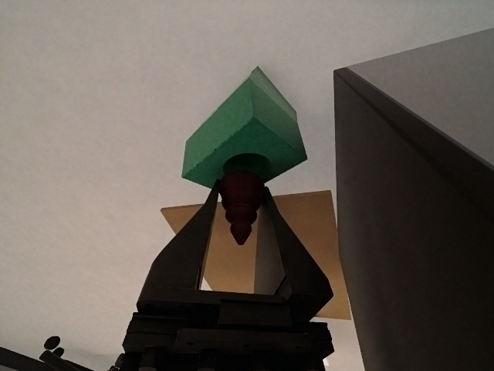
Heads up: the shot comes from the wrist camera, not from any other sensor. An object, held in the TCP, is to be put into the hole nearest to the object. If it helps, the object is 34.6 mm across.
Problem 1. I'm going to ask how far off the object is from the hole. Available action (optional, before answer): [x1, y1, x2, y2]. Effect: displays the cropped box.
[150, 110, 320, 280]
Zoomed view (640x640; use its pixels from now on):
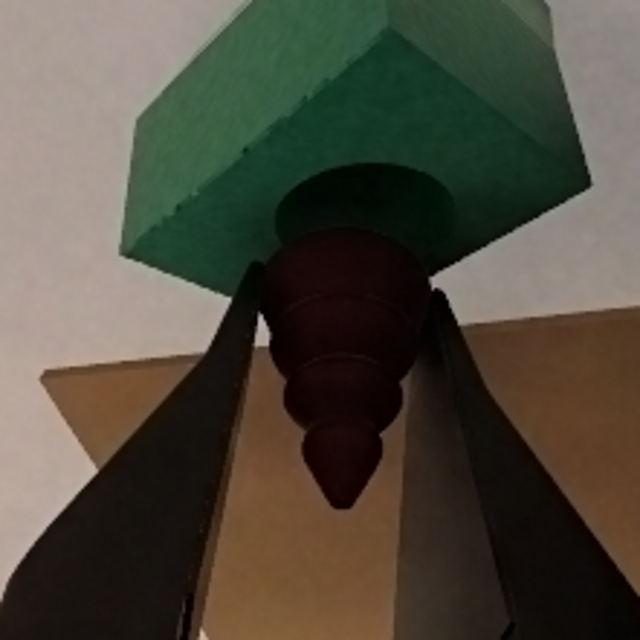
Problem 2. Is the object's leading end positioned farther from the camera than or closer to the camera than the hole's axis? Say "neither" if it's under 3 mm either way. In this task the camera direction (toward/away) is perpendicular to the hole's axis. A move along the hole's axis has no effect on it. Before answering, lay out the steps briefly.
Leading end at [344, 273], hole at [366, 223]
Gap along the axis ≈ 4.4 mm
Pushed straight in, it lands at [343, 256]
Its miss has a component of 30.8 px farther from the camera
Scale that way ≈ 2.85 px/mm
Offset = 30.8 / 2.85 = 10.8 mm
Final answer: Farther
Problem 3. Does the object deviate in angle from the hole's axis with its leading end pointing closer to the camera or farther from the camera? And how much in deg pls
Farther, 13°
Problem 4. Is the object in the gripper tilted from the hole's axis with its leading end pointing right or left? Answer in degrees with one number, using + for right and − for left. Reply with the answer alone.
3
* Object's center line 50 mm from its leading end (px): [341, 497]
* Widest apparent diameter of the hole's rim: 182 px
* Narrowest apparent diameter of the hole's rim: 109 px
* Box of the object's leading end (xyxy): [272, 219, 416, 321]
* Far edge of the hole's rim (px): [368, 272]
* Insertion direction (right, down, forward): [-0.07, -0.85, 0.52]
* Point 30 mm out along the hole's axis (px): [377, 362]
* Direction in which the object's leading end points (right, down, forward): [-0.01, -0.72, 0.70]
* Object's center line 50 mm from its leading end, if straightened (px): [359, 522]
